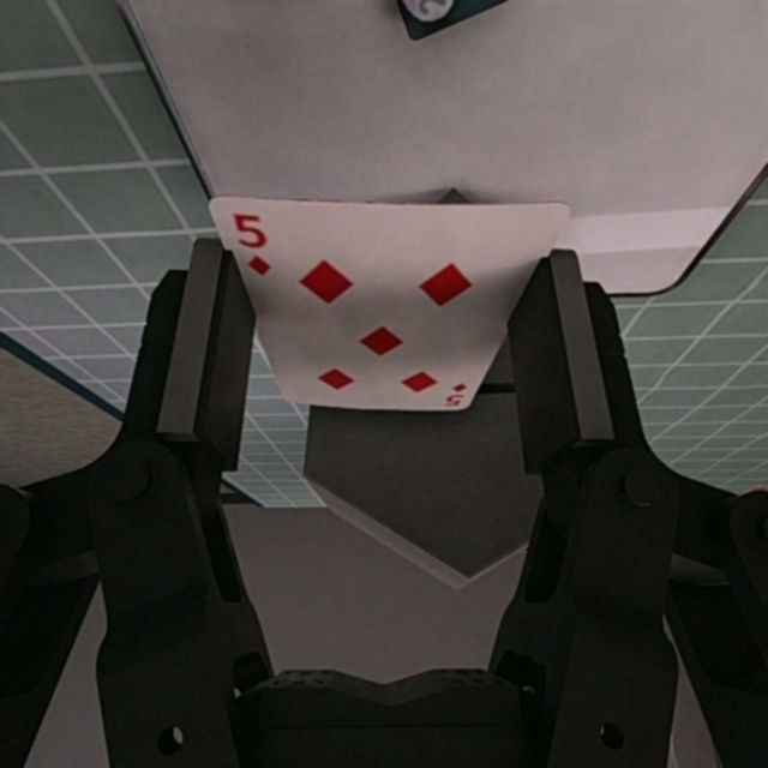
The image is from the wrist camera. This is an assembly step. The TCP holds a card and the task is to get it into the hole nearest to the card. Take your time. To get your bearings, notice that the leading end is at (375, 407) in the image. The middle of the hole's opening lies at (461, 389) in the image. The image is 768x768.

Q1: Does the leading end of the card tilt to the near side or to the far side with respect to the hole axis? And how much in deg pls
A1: 2° to the far side
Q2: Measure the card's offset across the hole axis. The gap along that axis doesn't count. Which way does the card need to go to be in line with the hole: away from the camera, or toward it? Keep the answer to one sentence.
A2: It needs to go away from the camera.
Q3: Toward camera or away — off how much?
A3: 11 mm toward the camera.
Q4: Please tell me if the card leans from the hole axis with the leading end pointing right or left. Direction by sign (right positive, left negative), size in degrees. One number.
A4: -7
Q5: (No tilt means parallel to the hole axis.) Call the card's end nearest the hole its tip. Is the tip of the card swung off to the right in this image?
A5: No.
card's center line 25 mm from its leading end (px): (378, 372)
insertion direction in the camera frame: [0.07, 0.43, 0.90]
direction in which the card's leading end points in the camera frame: [-0.05, 0.40, 0.92]
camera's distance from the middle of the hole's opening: 16.8 cm
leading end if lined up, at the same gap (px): (464, 374)
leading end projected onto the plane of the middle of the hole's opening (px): (378, 420)
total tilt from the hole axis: 7°
